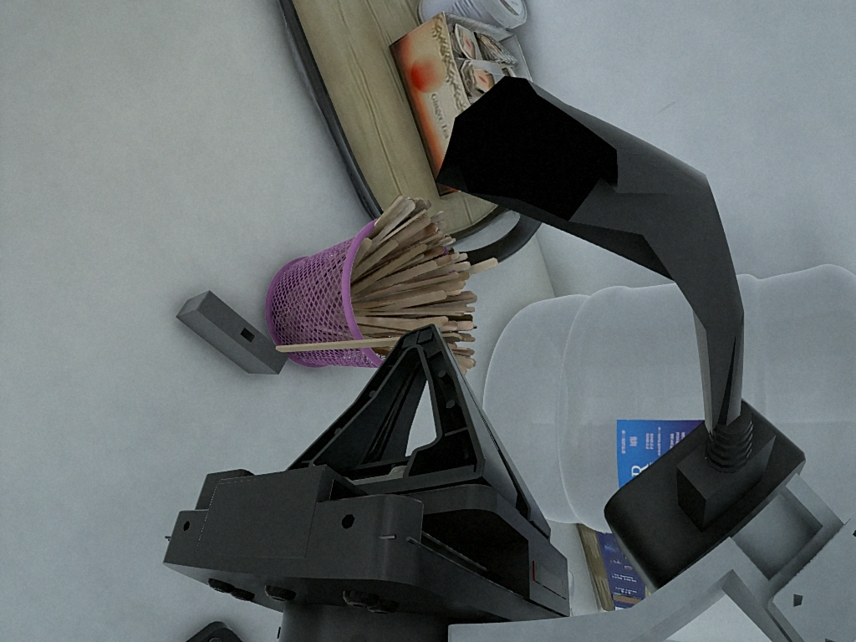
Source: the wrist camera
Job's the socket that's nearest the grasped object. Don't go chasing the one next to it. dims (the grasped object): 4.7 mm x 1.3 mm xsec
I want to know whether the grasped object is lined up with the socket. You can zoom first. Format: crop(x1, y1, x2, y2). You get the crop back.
crop(210, 290, 320, 400)
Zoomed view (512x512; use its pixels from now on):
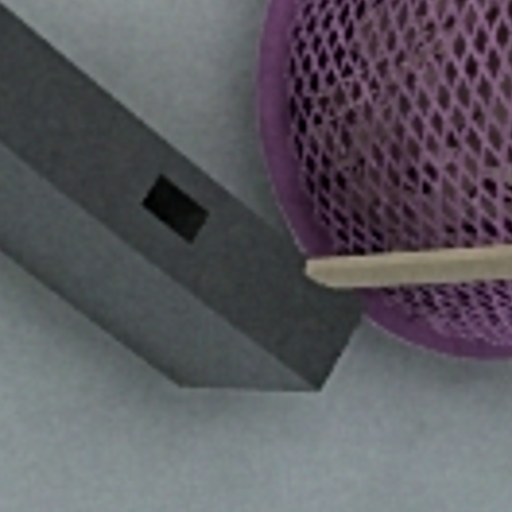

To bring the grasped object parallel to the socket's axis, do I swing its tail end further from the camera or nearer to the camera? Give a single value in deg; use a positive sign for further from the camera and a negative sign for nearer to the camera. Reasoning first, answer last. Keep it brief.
Leading end at (315, 274)
30 mm back along its center line: (484, 263)
If it were straight, that would be at (455, 265)
The difference has a component of 30.9 px further from the camera
At about 8.44 px/mm, that's 30.9 / 8.44 = 3.7 mm
Its tail end leans asin(3.7 / 30) = 7° that way, so its leading end points nearer to the camera
Answer: -7

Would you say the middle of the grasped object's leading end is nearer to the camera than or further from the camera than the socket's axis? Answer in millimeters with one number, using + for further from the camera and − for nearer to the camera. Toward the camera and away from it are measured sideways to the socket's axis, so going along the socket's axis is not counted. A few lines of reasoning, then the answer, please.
Leading end at (315, 274), socket at (175, 208)
Gap along the axis ≈ 23.5 mm
Pushed straight in, it lands at (226, 280)
Its miss has a component of 43.3 px further from the camera
Scale that way ≈ 7.44 px/mm
Offset = 43.3 / 7.44 = 5.8 mm
Answer: 5.8

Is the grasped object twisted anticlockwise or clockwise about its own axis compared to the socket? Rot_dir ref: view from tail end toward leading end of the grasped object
Anticlockwise
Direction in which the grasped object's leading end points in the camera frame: [-0.81, 0.08, 0.58]
